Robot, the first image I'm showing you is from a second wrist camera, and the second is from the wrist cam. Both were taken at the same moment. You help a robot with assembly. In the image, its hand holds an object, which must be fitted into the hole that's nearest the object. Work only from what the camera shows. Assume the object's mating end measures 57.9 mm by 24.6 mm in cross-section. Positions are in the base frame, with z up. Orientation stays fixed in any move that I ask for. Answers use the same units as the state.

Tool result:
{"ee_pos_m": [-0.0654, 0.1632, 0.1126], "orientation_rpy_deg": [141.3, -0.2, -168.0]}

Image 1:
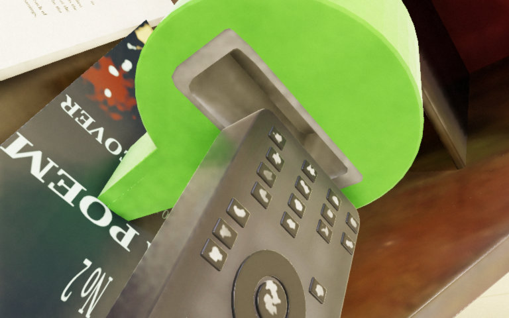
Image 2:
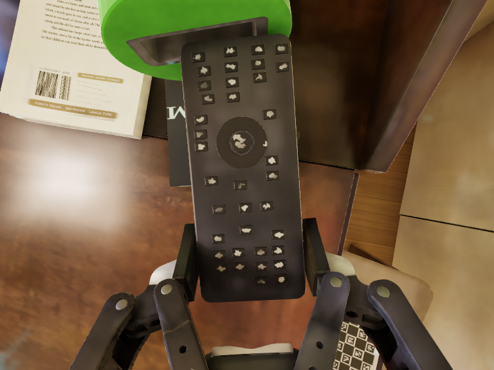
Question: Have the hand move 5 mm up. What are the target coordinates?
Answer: [-0.0654, 0.1632, 0.1176]

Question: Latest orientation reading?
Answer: [141.3, -0.2, -168.0]
